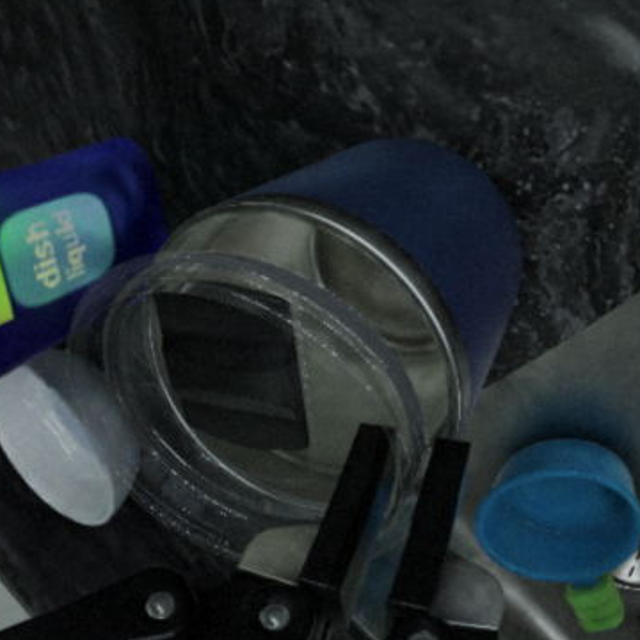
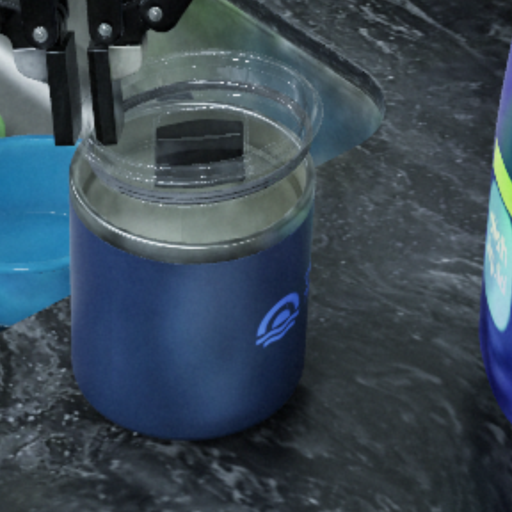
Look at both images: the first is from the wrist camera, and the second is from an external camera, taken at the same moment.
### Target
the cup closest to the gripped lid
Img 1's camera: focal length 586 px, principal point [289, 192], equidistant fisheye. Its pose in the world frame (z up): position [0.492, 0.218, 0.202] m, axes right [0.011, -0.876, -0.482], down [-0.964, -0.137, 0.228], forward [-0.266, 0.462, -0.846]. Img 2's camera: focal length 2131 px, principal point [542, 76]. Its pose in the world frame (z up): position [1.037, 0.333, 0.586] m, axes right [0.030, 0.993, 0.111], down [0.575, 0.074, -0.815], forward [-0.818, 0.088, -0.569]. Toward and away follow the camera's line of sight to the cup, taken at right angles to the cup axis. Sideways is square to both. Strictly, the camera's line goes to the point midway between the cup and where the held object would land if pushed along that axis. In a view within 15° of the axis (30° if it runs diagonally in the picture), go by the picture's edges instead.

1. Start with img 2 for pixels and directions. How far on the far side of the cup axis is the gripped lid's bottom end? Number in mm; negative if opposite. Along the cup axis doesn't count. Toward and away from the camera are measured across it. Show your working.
Img 2: leading end at [201, 149], cup at [193, 169]
Img 1: leading end at [256, 402], cup at [279, 380]
Let g be the gap along the axis, d the offset away from img 2's camera, and s the offset to the right in img 2
s ≈ 2.8 mm
In img 2 it looks 7.2 mm out along the axis: 0.79 g + 0.61 d = 7.2
In img 1 it looks -0.1 mm across the axis (right is positive): 0.66 d - 0.75 s = -0.1
Solving: g = 6.8 mm, d = 3.0 mm
Answer: 3.0
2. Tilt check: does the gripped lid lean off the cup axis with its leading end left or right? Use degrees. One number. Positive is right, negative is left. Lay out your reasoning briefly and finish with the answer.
Leading end at [201, 149]
10 mm back along its center line: [199, 126]
If it were straight, that would be at [202, 128]
The difference has a component of 2.8 px left
At about 2.78 px/mm, that's 2.8 / 2.78 = 1.0 mm
Its rear end leans asin(1.0 / 10) = 6° that way, so its leading end points right
Answer: 6
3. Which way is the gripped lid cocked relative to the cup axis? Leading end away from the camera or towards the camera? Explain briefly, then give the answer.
If it were straight, the gripped lid would be seen about 53° from end-on
It's seen about 58° from end-on
Its rear end leans 58 - 53 = 5° away from the camera, so its leading end points towards the camera
Answer: towards
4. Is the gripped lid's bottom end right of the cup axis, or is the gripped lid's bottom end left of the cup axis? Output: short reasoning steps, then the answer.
Leading end at [201, 149], cup at [193, 169]
Gap along the axis ≈ 6.8 mm
Pushed straight in, it lands at [201, 164]
Its miss has a component of 7.6 px right
Scale that way ≈ 2.75 px/mm
Offset = 7.6 / 2.75 = 2.8 mm
Answer: right
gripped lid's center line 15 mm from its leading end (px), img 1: [227, 442]
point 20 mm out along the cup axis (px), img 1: [233, 423]
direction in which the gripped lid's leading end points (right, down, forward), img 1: [0.38, -0.32, 0.87]
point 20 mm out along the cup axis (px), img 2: [194, 125]
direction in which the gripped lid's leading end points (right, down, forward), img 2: [0.00, 0.86, 0.50]
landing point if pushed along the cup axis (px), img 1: [270, 388]
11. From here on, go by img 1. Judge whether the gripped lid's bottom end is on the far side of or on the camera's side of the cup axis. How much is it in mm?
far side, 4.1 mm
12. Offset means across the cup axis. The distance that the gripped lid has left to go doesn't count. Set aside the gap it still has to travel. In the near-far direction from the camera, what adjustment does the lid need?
Move it nearer the camera.
